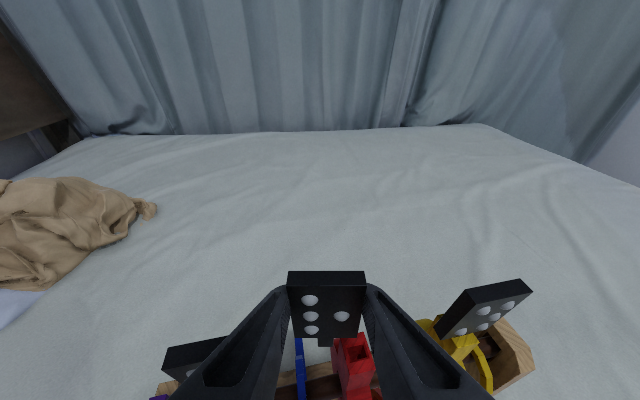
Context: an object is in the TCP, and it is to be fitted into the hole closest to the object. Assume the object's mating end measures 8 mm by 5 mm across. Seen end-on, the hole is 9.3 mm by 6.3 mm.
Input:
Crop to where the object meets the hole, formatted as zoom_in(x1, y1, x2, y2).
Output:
zoom_in(260, 260, 400, 400)
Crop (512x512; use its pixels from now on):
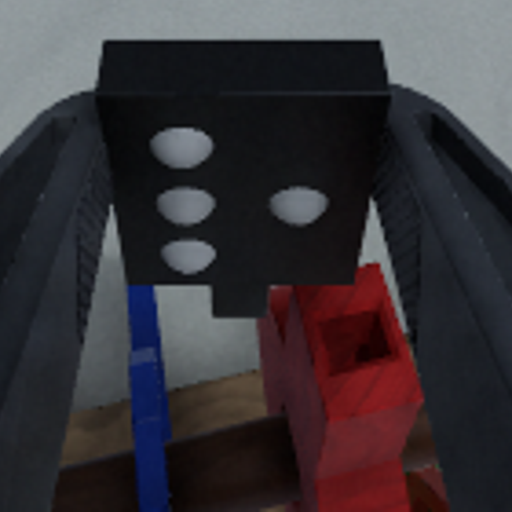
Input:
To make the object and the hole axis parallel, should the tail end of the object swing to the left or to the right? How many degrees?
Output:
1° right
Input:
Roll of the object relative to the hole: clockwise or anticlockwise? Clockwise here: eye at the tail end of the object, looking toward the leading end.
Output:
clockwise
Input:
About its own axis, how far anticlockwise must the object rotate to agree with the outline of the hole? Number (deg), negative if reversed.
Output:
11
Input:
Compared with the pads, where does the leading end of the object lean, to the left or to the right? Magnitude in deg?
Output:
0°
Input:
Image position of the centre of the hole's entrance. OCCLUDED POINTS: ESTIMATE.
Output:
(355, 335)
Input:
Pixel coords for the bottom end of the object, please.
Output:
(239, 306)
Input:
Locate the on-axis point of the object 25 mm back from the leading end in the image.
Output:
(240, 220)
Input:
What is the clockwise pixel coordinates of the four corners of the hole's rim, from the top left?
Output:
(314, 316), (379, 301), (396, 355), (329, 371)
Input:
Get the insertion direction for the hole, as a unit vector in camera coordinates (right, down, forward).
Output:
[0.00, 0.82, 0.58]
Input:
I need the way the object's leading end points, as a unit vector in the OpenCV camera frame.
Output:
[0.01, 0.82, 0.57]
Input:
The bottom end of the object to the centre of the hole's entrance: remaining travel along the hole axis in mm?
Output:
3.1 mm
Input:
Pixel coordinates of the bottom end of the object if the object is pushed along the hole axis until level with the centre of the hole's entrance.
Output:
(238, 316)
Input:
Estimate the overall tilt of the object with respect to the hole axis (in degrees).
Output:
1
